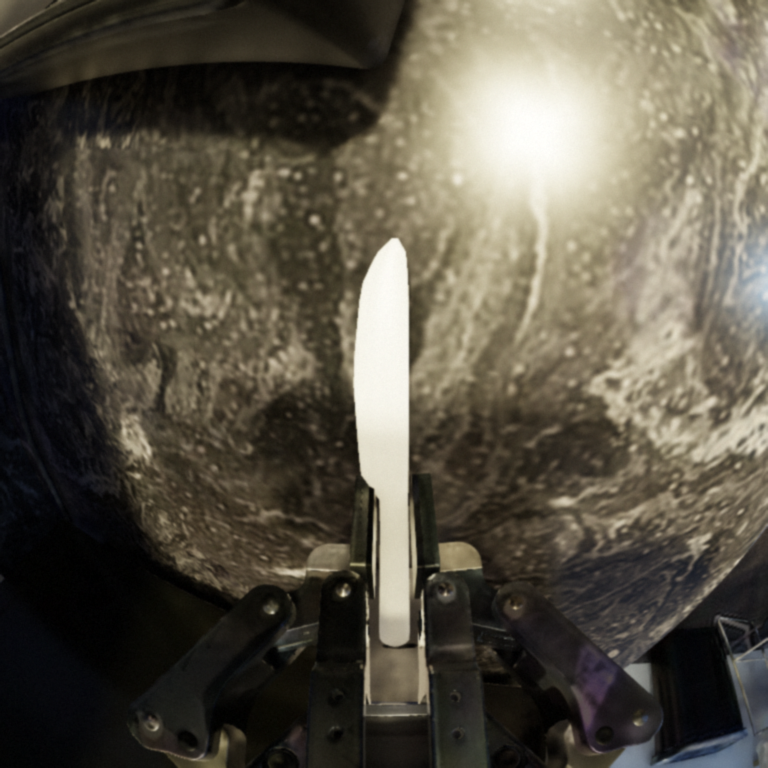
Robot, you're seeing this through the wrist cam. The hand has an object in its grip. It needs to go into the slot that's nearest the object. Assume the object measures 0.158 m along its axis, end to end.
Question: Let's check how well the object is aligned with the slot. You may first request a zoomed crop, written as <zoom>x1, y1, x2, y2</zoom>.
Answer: <zoom>340, 580, 440, 680</zoom>
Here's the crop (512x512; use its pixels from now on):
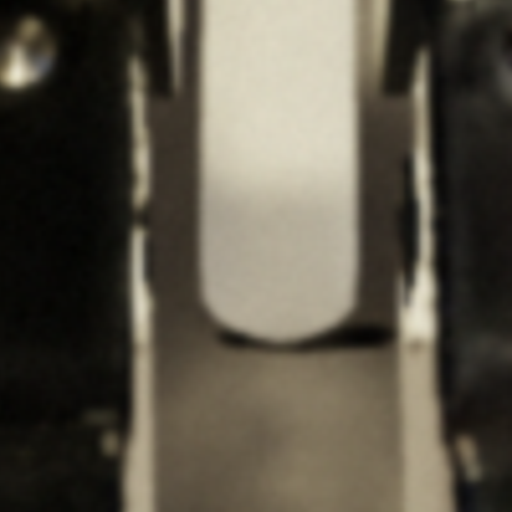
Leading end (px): [280, 334]
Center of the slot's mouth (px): [306, 339]
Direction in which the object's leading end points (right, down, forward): [0.04, 0.96, 0.26]
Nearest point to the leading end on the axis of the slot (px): [305, 335]
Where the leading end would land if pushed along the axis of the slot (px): [281, 338]
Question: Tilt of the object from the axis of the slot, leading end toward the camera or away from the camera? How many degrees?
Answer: 10 degrees toward
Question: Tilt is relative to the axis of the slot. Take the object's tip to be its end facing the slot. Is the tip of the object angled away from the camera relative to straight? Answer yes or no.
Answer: no
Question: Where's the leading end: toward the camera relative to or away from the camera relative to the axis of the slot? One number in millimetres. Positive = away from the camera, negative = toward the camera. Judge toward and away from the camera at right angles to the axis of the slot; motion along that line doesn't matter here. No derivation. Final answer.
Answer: 0.5
